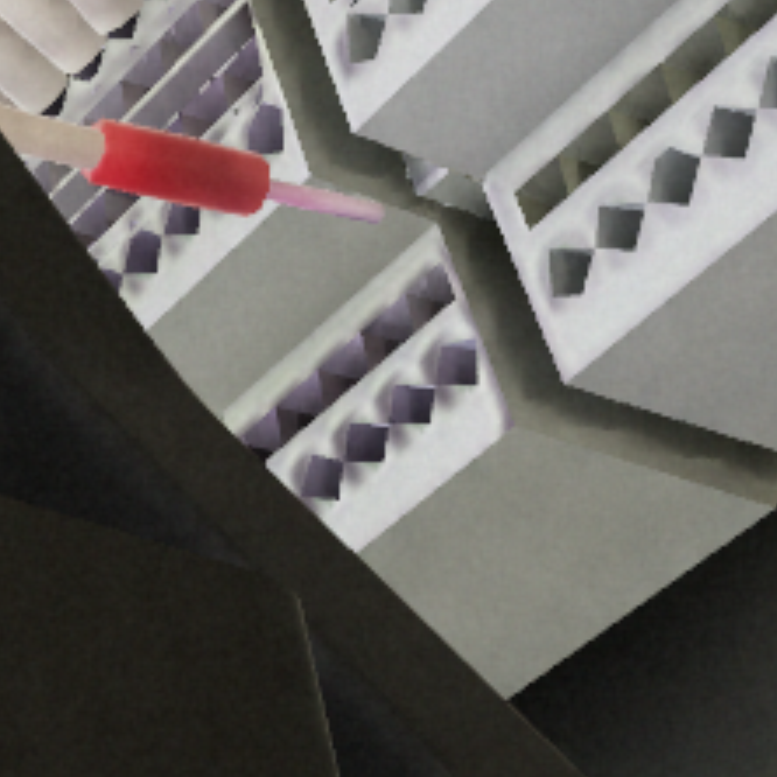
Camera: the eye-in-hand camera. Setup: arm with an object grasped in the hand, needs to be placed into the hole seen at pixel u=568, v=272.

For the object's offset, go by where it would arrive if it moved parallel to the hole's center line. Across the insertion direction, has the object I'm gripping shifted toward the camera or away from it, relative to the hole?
It has shifted toward the camera.
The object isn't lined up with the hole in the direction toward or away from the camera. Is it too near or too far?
Too near
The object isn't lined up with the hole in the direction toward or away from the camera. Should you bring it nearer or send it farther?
Farther
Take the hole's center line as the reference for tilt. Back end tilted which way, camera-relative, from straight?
Away from the camera.
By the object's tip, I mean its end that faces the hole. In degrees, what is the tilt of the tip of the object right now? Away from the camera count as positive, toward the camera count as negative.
-5°
